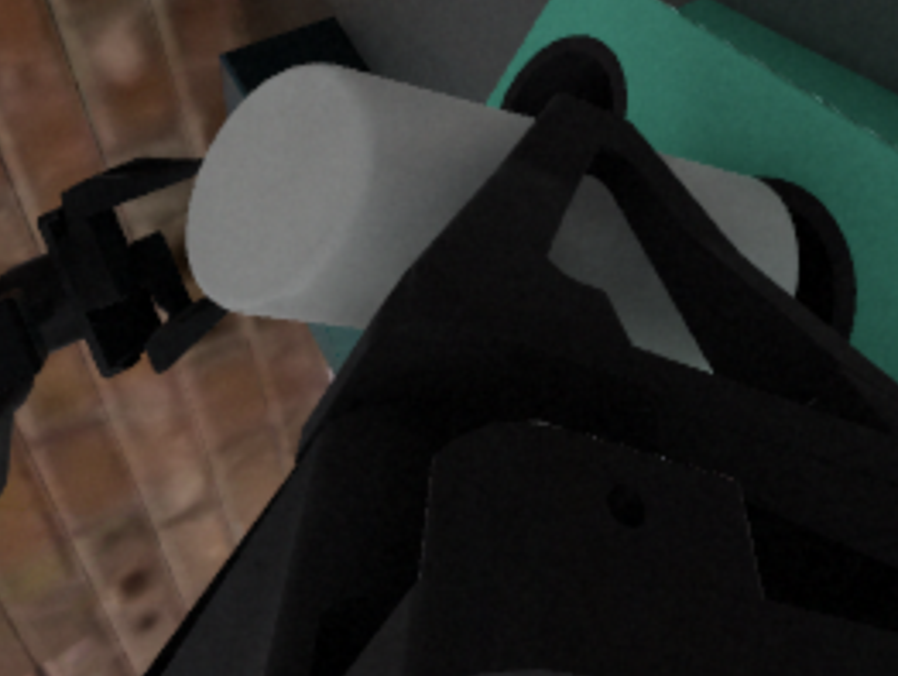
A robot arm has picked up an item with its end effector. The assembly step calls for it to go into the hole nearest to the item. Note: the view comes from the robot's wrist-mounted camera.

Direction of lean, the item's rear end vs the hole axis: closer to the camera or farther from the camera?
farther

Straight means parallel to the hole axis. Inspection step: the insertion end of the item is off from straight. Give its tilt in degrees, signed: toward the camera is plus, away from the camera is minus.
15°

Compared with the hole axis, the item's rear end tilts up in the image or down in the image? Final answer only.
down

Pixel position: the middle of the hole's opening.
[749, 294]

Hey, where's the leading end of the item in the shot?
[736, 272]

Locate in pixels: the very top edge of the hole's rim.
[771, 199]

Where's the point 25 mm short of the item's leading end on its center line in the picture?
[623, 249]

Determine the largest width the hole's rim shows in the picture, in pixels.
202

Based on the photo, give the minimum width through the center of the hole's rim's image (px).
160

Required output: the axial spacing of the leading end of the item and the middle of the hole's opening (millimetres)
5.0

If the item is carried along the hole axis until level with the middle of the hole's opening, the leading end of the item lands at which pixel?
[750, 276]
